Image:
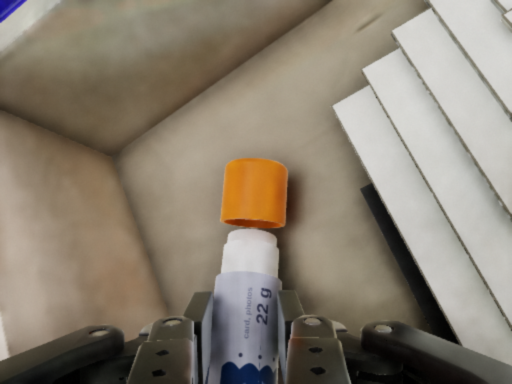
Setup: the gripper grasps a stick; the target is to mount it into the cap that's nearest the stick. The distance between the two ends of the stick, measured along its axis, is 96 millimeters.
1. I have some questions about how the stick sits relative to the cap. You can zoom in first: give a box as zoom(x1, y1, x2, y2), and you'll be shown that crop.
zoom(140, 130, 380, 370)
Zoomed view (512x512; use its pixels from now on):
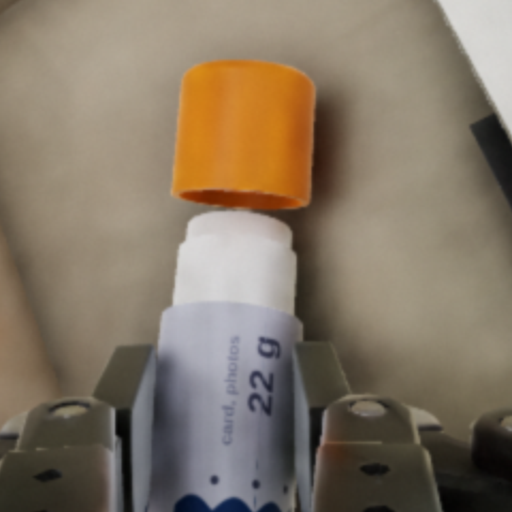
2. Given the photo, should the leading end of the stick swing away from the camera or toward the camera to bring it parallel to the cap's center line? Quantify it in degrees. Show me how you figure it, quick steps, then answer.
If it were straight, the stick would be seen about 84° from end-on
It's seen about 69° from end-on
Its tail end leans 84 - 69 = 15° toward the camera, so its leading end points away from the camera
=> 15° toward
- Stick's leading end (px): (239, 230)
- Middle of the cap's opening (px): (240, 199)
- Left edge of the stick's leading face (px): (187, 226)
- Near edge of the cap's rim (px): (241, 190)
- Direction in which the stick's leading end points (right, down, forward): [0.07, -0.89, 0.45]
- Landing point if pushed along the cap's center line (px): (241, 203)
